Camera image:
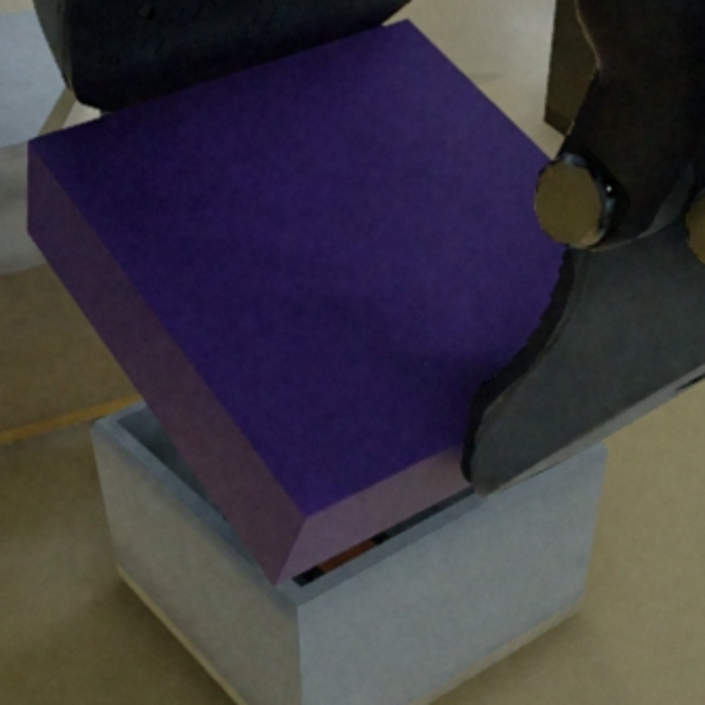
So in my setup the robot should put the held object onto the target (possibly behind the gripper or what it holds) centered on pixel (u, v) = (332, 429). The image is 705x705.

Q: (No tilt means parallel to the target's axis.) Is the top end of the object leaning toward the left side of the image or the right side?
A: Right side
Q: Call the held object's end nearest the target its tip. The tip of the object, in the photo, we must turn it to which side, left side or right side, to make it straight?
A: right
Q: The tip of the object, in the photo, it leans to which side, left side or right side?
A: left
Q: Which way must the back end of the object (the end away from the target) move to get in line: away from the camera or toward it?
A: Away from the camera
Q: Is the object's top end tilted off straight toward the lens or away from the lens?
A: Toward the lens, 19.0 degrees.
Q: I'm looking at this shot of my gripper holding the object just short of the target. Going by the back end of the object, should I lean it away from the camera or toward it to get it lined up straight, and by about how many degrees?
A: Away from the camera, 19.0°
